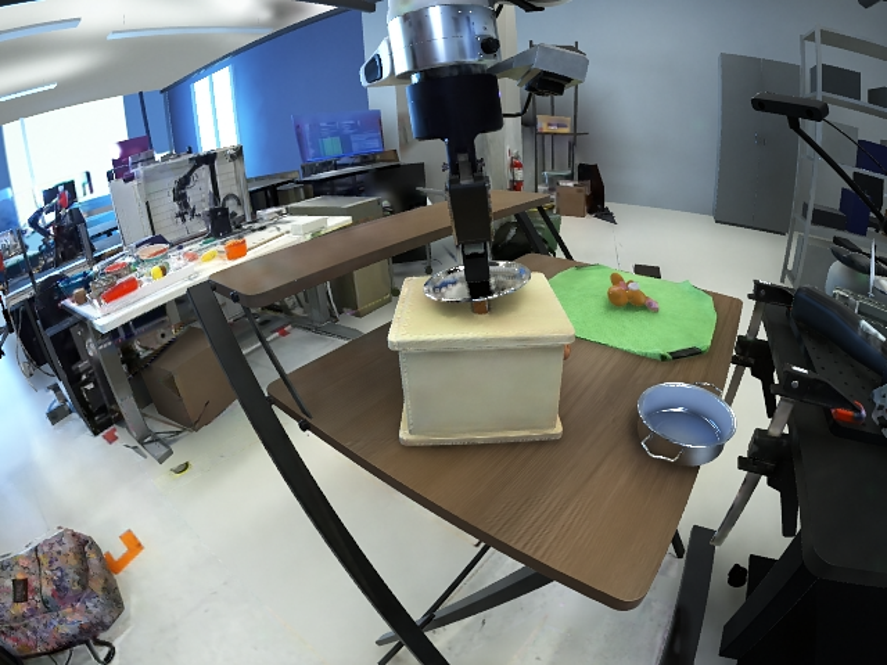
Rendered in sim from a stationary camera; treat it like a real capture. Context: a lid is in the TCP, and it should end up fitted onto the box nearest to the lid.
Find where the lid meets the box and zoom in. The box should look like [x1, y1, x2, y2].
[330, 110, 660, 440]
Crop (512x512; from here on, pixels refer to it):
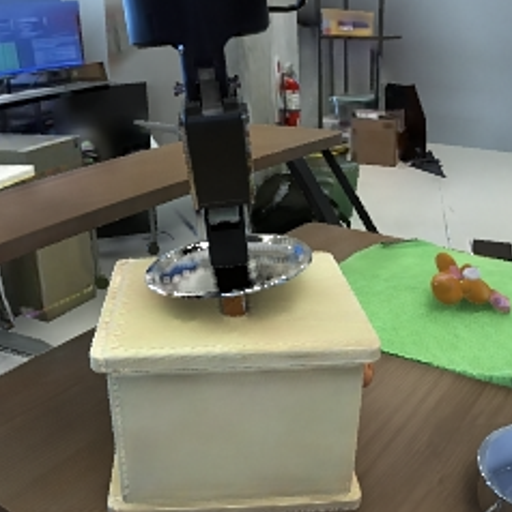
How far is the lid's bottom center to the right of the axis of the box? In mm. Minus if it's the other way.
-0.2
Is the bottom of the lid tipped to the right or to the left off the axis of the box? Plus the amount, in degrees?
7° right
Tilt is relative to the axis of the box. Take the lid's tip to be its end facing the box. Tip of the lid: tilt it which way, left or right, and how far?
7° to the left
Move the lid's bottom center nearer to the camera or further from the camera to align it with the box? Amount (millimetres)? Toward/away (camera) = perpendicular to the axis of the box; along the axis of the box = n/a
Unclear from this view: somewhere between 3.0 mm nearer and 11.0 mm further. I'd look again from closer, or from another side.
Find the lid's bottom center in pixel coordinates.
(228, 267)
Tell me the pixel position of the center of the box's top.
(229, 295)
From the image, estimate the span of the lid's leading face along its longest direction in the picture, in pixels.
146
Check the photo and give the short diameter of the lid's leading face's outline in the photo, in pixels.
51
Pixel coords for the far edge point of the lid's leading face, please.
(228, 244)
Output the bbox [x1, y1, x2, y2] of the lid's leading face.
[156, 242, 301, 297]
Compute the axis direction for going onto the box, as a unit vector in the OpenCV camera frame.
[0.05, 0.89, 0.45]
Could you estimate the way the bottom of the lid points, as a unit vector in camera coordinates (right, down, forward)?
[0.17, 0.88, 0.44]
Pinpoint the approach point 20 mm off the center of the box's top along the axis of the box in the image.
(228, 263)
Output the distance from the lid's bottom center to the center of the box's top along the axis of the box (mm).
17.4
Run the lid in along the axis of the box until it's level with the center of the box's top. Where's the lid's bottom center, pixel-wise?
(229, 294)
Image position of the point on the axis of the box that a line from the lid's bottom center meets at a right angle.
(229, 267)
